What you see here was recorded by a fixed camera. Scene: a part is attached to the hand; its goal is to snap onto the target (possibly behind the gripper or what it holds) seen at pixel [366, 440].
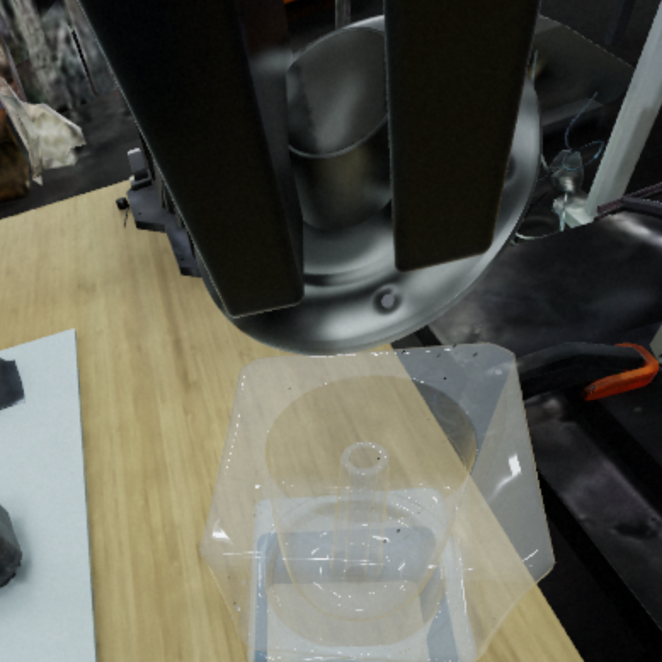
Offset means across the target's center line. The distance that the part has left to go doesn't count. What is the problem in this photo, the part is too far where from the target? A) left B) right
A
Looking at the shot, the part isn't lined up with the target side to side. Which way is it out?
Left
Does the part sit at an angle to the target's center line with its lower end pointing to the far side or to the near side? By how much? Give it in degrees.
Far side, 29°
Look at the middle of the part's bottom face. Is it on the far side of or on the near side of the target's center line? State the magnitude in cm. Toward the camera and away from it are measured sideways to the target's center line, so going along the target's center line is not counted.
Near side, 0.27 cm
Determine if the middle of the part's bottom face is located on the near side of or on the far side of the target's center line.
Near side
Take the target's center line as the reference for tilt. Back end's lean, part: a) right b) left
b
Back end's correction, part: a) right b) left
a
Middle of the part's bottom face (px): (348, 192)
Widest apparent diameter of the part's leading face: 383 px
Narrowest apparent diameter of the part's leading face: 289 px
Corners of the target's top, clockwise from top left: (240, 355), (514, 336), (562, 574), (194, 560)
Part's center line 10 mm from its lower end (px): (335, 93)
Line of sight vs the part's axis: 39°
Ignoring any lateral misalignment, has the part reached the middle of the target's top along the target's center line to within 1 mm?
No
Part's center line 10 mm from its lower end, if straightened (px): (352, 45)
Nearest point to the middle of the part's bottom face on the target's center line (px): (387, 174)
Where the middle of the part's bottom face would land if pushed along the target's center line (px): (341, 453)
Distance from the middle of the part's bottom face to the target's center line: 0.45 cm
